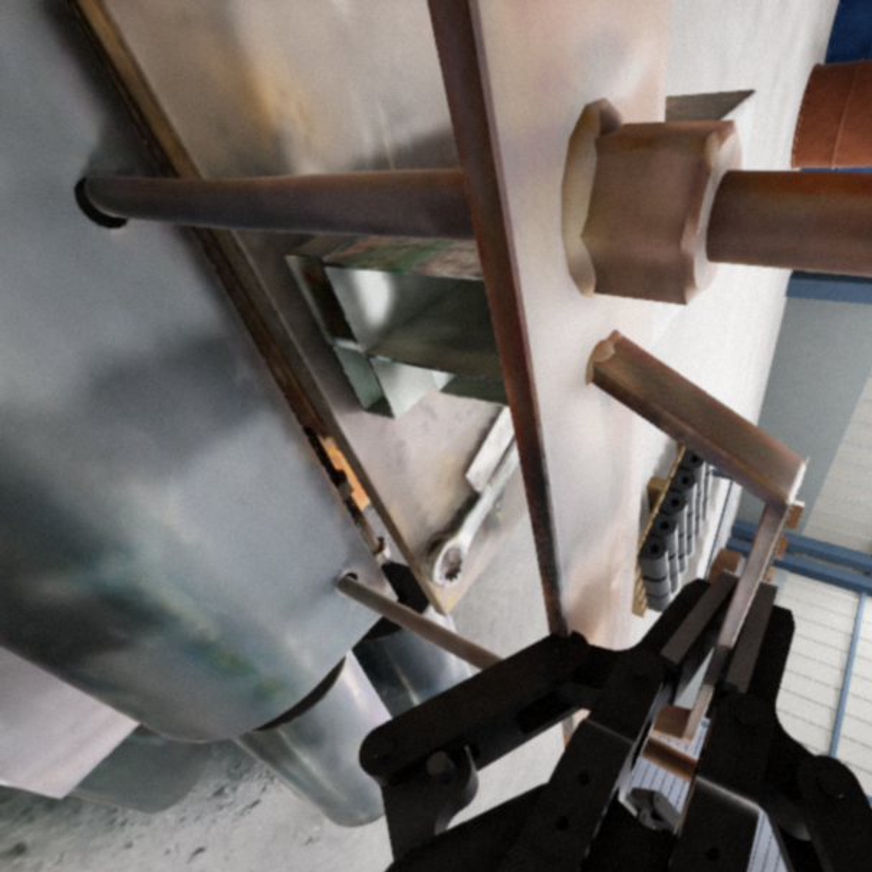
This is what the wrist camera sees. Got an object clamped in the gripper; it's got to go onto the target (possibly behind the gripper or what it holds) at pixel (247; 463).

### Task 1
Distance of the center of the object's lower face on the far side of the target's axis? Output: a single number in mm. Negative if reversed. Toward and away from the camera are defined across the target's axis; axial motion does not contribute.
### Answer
+0.4
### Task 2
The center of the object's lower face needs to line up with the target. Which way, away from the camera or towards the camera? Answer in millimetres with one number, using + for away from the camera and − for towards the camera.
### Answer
-0.4
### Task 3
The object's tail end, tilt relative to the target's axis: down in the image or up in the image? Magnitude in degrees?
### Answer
1° down
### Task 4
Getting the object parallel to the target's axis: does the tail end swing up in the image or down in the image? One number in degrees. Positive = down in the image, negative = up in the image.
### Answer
-1
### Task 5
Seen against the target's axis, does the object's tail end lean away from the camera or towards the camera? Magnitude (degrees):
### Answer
0°
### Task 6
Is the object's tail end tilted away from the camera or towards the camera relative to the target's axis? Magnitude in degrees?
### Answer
0°
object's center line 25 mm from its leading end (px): (293, 463)
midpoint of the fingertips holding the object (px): (733, 610)
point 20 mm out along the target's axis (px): (274, 473)
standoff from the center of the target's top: 3.0 mm
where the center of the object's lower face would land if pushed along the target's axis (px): (254, 448)
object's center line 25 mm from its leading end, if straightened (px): (293, 462)
